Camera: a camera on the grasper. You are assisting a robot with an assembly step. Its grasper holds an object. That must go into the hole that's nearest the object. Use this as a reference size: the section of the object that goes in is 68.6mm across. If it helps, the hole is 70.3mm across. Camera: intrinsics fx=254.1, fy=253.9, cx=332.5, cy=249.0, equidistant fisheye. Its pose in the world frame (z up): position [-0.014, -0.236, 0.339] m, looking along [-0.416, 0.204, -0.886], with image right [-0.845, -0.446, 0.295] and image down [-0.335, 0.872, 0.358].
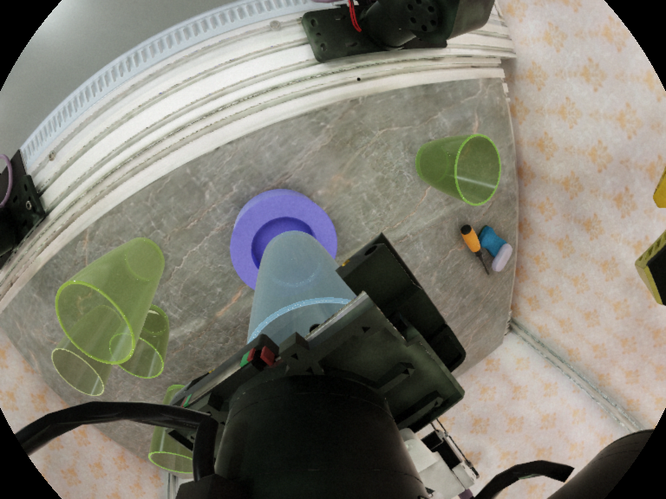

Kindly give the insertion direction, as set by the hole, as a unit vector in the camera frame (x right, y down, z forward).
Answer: [-0.29, -0.36, 0.89]
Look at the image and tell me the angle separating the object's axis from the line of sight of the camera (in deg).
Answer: 25
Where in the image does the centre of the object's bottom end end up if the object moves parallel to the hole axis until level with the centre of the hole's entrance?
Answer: [292, 258]
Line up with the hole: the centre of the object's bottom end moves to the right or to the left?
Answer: left
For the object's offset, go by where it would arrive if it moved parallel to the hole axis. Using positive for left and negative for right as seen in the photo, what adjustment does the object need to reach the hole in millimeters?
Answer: +4.7 mm
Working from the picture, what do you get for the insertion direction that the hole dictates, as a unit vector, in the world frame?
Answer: [0.00, 0.00, -1.00]
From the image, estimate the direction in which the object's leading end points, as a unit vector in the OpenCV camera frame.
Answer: [-0.24, -0.37, 0.90]
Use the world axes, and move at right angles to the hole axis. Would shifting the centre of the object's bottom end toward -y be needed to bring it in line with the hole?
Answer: yes
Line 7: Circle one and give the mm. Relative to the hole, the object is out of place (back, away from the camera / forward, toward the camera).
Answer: Back, away from the camera, 11.9 mm
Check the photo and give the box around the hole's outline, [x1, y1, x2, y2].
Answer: [251, 217, 318, 280]
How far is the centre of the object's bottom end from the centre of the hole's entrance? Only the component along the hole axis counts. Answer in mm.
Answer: Hard to tell at this size: probably 0 to 18 mm. A closer look would help.
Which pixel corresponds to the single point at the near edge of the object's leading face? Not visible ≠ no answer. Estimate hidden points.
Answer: [283, 232]
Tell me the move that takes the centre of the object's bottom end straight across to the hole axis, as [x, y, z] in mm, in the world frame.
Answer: [11.5, -5.5, 0.0]
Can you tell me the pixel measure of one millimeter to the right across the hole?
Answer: 1.0
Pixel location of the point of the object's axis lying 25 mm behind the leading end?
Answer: [295, 270]
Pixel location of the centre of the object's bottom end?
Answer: [293, 259]
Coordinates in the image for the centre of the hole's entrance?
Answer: [285, 250]
